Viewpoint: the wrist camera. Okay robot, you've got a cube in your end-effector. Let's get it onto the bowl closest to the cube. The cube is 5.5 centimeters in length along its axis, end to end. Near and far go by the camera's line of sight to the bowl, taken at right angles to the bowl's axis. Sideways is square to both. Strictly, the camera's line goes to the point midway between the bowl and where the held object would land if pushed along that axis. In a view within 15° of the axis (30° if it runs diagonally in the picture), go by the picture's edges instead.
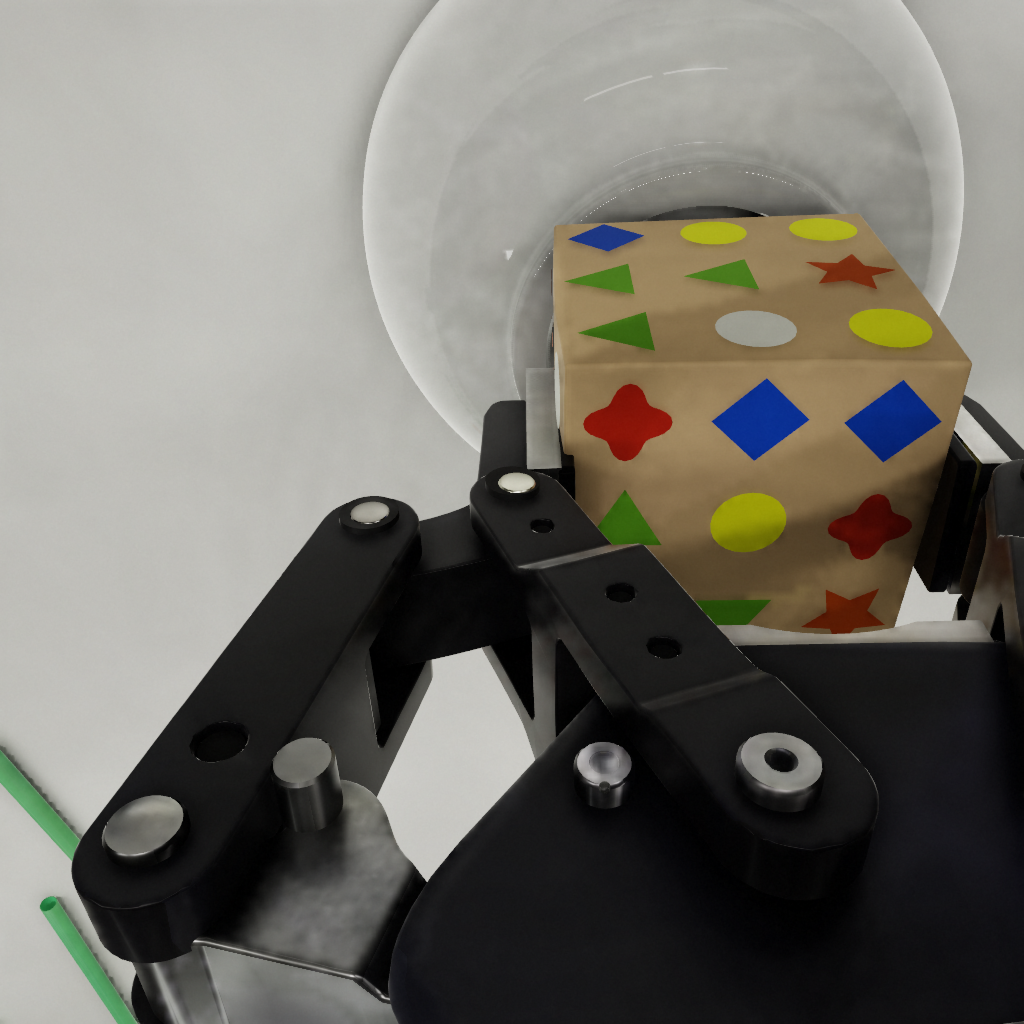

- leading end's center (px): (693, 353)
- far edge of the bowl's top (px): (740, 490)
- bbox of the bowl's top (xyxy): [512, 171, 881, 498]
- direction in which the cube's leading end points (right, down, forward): [0.01, -0.60, 0.80]
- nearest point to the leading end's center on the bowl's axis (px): (699, 370)
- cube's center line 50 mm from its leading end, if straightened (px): (745, 506)
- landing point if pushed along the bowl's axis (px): (687, 336)
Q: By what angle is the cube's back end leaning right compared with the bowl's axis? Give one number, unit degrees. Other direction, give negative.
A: -1
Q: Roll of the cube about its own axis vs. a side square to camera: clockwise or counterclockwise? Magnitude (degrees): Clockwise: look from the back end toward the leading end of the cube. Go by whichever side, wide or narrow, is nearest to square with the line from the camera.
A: clockwise, 19°
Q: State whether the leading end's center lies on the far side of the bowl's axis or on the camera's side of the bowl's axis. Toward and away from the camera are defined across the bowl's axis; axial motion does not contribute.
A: camera's side
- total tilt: 1°
